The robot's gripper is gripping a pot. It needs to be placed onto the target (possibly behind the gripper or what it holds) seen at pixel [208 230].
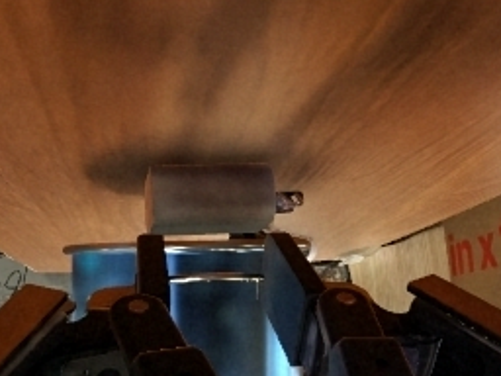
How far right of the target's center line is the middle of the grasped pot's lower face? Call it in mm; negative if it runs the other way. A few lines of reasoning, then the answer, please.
Leading end at [186, 245], target at [208, 230]
Gap along the axis ≈ 5.9 mm
Pushed straight on, it lands at [186, 230]
Its miss has a component of 22.1 px left
Scale that way ≈ 2.53 px/mm
Offset = 22.1 / 2.53 = 8.7 mm
So: -8.7
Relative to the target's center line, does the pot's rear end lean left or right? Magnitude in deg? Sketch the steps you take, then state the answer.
Leading end at [186, 245]
30 mm back along its center line: [187, 321]
If it were straight, that would be at [189, 322]
The difference has a component of 2.7 px left
At about 2.58 px/mm, that's 2.7 / 2.58 = 1.0 mm
Its rear end leans asin(1.0 / 30) = 2° that way, so its leading end points right
So: 2 degrees left
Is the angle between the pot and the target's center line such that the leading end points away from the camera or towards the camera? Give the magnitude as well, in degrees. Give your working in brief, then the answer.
If it were straight, the pot would be seen about 82° from end-on
It's seen about 88° from end-on
Its rear end leans 88 - 82 = 6° away from the camera, so its leading end points towards the camera
So: 6 degrees towards
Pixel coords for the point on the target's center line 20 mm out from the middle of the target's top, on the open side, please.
[210, 280]
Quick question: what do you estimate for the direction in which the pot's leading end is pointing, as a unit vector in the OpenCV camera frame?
[0.00, -0.98, 0.19]
